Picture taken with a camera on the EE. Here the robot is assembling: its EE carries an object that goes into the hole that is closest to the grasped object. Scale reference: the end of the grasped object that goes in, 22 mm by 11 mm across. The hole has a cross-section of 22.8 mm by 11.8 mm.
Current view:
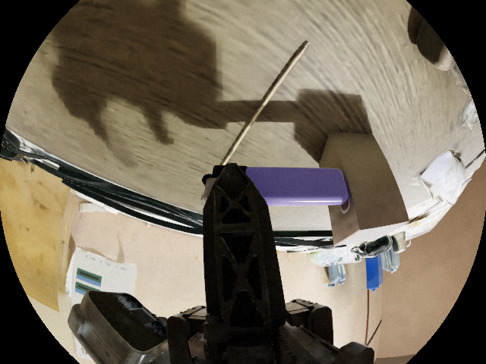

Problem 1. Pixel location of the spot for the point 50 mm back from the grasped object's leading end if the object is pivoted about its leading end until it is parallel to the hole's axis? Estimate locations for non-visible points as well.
(262, 189)

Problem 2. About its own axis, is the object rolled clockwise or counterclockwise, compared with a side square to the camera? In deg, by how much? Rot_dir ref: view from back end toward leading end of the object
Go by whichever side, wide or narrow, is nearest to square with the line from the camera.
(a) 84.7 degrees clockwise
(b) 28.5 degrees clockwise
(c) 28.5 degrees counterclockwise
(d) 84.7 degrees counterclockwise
c

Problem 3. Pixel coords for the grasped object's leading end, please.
(343, 186)

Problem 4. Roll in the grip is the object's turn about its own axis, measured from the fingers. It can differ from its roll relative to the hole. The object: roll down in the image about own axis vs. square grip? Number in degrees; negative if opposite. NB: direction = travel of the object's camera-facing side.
3.2

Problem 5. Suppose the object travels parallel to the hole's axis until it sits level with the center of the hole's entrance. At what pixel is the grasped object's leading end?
(345, 186)

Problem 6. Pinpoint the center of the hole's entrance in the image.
(342, 193)

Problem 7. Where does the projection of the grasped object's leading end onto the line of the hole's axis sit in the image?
(340, 193)

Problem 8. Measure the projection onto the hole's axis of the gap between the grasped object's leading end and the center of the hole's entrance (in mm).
1.6 mm

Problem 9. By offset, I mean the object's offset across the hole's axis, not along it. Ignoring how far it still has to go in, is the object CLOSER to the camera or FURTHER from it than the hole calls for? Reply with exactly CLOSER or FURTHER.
CLOSER

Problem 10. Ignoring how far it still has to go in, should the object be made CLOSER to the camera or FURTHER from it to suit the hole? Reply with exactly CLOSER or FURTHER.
FURTHER

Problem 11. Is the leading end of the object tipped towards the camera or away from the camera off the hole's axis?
Away

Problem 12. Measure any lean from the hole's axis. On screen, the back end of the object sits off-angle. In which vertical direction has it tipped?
Up

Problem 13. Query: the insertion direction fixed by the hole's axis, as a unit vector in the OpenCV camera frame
[0.99, -0.03, -0.13]

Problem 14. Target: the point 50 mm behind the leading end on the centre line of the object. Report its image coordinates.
(262, 186)

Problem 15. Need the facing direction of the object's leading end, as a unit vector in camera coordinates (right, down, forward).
[1.00, 0.01, -0.07]

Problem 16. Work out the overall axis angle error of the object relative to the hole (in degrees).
3.9 degrees
